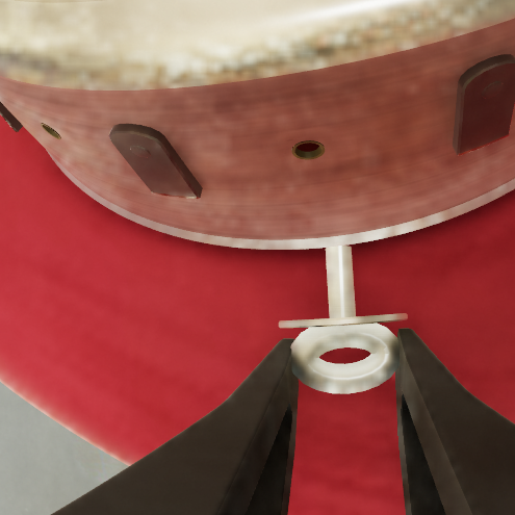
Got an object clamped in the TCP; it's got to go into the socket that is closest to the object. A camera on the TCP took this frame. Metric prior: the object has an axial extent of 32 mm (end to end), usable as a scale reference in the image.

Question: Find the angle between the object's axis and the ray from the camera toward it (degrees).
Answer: 82 degrees
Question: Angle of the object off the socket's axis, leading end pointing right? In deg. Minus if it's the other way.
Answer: 1
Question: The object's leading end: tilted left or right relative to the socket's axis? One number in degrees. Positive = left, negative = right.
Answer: -1
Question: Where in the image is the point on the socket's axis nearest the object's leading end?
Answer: [314, 248]
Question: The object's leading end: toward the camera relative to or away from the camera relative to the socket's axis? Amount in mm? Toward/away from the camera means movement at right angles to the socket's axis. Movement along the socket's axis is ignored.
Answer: away, 1 mm
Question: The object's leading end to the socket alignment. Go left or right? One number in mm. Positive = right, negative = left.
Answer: -5
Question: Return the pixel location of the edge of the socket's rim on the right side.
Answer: [321, 150]
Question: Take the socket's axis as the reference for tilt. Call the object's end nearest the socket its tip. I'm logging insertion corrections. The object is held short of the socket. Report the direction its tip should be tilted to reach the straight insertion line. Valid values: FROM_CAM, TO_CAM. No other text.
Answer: FROM_CAM
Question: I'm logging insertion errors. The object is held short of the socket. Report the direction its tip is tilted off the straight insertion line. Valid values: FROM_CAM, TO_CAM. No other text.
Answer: TO_CAM
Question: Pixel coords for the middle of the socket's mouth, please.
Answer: [308, 151]
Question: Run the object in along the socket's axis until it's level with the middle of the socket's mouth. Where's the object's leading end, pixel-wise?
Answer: [329, 150]
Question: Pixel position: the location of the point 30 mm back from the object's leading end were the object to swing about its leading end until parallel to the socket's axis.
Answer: [350, 386]
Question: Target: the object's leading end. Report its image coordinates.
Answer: [338, 247]
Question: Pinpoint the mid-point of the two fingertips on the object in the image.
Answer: [346, 354]
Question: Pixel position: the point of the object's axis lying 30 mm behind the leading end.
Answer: [347, 386]
